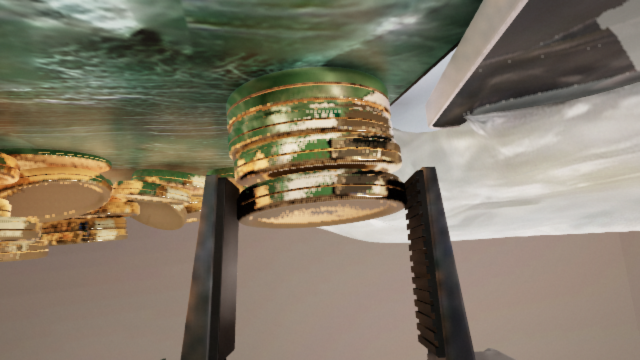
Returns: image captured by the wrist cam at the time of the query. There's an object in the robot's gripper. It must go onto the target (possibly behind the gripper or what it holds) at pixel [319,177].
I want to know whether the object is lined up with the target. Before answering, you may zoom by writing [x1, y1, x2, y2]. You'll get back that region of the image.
[130, 10, 470, 350]
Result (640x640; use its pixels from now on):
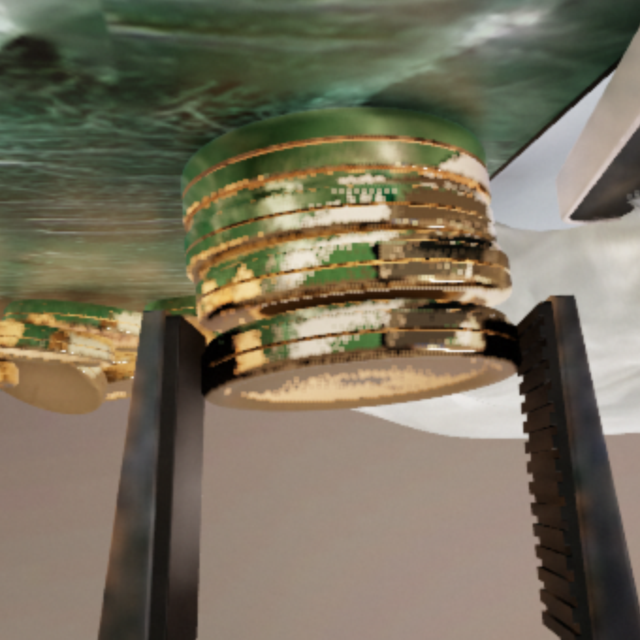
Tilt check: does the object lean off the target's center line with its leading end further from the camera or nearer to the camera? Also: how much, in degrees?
8 degrees further
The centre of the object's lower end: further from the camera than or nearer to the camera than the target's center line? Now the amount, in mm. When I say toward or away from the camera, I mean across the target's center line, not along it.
Can't tell exactly from this view: somewhere between 13.0 mm nearer and 2.0 mm further. A closer look or another angle would help.
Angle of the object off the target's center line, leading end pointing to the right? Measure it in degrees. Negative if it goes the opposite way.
0
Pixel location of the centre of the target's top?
x=356, y=315
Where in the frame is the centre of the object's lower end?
x=358, y=344
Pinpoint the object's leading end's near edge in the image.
x=354, y=300
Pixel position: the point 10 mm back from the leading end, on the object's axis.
x=362, y=385
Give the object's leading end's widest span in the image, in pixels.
305
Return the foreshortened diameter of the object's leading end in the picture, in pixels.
70
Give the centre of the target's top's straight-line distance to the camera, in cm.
14.5 cm
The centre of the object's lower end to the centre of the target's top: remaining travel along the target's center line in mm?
6.8 mm
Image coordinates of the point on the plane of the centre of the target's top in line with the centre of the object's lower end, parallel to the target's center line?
x=356, y=316
